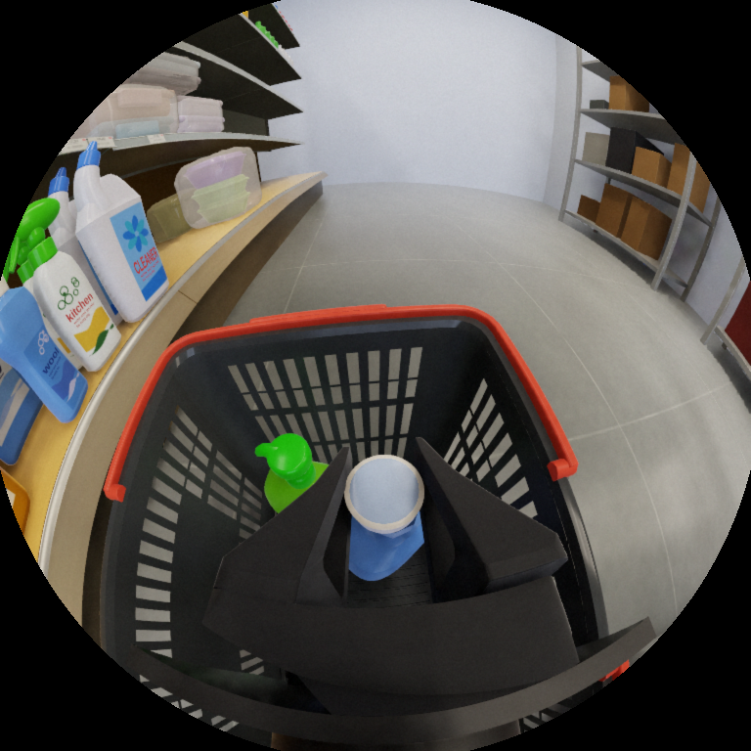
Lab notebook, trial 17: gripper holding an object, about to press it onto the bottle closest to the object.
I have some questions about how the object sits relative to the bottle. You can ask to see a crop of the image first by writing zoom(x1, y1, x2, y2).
zoom(330, 440, 460, 570)
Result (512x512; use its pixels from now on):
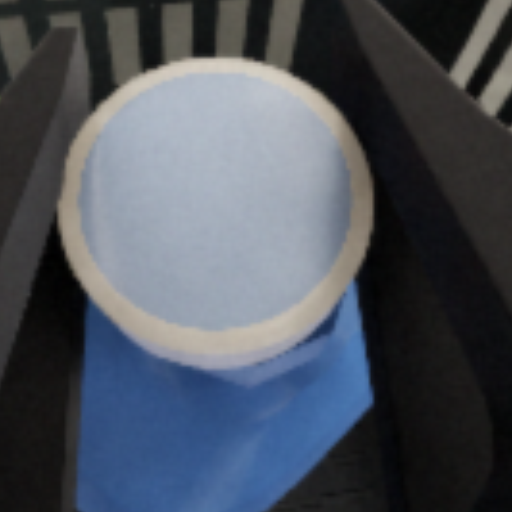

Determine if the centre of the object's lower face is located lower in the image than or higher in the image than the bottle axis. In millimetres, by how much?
2.1 mm higher

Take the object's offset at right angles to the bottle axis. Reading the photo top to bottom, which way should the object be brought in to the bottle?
Toward the bottom

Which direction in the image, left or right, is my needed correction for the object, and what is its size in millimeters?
Right, 3.6 mm

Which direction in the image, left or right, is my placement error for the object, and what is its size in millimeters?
Left, 3.6 mm

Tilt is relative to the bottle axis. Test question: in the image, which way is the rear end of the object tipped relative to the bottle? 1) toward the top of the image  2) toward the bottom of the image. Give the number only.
2

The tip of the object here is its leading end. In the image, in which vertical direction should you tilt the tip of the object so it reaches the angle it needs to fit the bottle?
Down

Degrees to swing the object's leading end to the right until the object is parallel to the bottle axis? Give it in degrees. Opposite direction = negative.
-1

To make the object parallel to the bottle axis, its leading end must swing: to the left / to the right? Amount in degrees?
1 degree left

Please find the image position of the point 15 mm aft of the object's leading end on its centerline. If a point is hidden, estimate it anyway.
(216, 212)

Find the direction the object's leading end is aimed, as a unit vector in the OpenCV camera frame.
[0.04, 0.62, 0.79]

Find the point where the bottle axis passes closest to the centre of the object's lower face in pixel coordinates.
(251, 257)

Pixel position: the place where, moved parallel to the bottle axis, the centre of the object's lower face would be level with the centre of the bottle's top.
(217, 247)
